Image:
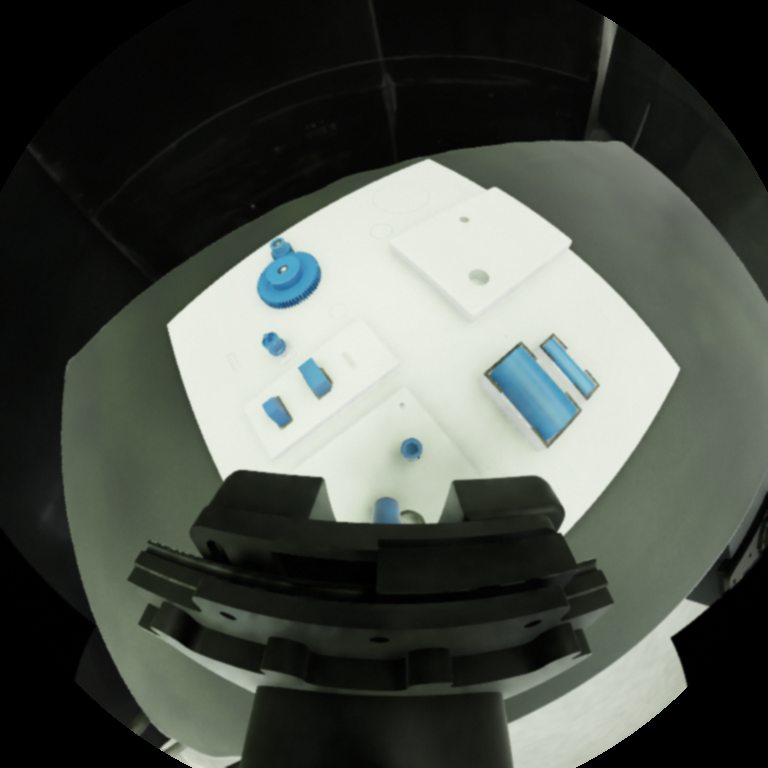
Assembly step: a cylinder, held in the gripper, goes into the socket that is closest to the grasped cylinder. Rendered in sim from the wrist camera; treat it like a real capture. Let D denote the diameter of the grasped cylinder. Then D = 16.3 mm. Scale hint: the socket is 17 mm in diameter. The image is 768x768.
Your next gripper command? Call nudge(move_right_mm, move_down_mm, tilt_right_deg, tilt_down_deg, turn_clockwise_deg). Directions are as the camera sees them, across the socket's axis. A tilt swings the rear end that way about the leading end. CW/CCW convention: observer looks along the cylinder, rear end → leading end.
nudge(13.2, 13.3, -5, -28, 0)
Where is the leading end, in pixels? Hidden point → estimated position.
(386, 507)
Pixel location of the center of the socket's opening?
(408, 526)
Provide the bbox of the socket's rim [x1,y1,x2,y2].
[395, 513, 422, 539]
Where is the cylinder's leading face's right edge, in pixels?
(399, 507)
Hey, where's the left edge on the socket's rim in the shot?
(395, 526)
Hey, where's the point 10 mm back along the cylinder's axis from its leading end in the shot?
(386, 516)
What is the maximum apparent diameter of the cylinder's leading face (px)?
26
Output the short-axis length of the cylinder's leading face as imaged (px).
21
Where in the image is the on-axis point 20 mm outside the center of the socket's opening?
(407, 531)
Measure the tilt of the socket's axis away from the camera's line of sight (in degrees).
9
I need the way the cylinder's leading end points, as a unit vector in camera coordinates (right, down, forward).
[0.02, -0.16, 0.99]
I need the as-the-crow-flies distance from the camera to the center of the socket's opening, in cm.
19.5 cm
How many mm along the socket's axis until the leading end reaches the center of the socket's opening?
Can't tell exactly when looking along the axis: about 0 to 14 mm. A look from the side would help.
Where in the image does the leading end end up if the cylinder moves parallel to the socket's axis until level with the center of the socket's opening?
(387, 506)
